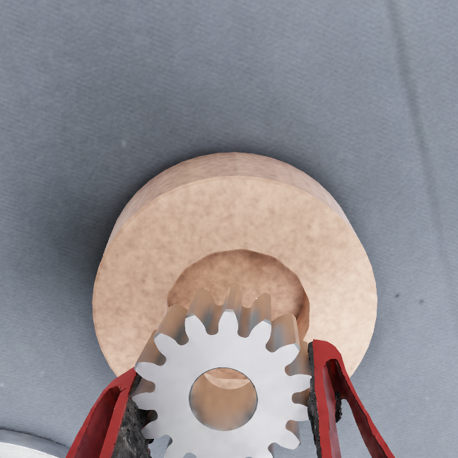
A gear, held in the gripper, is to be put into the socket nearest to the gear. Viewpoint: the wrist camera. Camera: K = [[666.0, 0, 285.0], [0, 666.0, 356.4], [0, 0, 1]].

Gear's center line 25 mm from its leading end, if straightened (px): [232, 417]
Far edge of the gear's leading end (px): [233, 435]
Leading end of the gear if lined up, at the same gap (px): [242, 370]
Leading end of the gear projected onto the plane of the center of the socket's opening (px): [226, 310]
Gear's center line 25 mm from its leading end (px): [223, 399]
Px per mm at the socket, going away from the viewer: 2.9
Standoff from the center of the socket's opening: 31.0 mm
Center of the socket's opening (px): [237, 318]
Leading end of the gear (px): [229, 362]
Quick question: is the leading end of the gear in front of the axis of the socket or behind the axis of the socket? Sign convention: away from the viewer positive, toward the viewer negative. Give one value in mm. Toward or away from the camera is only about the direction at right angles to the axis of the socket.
-2.9
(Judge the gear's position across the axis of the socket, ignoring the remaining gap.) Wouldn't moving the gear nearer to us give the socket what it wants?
No
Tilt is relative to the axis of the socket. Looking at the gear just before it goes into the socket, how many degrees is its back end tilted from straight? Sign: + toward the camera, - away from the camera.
+11°
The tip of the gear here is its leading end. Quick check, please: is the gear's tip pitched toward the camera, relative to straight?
No
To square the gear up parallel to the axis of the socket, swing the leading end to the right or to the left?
Left
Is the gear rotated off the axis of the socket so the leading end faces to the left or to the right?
Right
